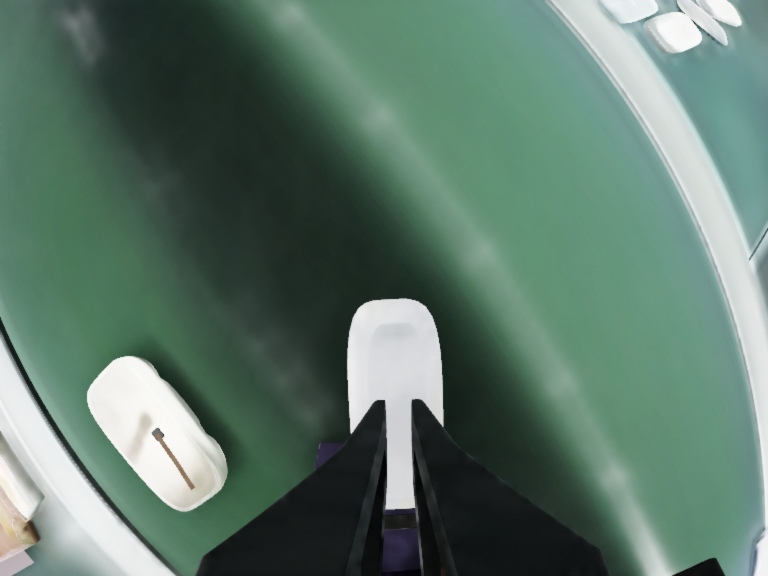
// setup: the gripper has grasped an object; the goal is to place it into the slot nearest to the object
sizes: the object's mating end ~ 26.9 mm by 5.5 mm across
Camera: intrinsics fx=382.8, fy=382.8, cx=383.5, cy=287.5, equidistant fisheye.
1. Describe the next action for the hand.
Tilt the object's rear end 4° toward the viewer, pivoting on its leading end. Turn it 5° anticlockwise, as seen from its rear end. Shift the object 3.0 mm toward the viewer. Then guide it straight in.

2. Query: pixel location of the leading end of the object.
[399, 507]

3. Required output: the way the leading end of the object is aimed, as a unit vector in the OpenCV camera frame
[0.03, 1.00, -0.05]

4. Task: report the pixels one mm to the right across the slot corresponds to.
3.0

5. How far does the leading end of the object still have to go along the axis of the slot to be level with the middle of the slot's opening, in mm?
3.9 mm

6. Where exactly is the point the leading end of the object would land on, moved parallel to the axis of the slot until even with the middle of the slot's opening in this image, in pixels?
[399, 516]
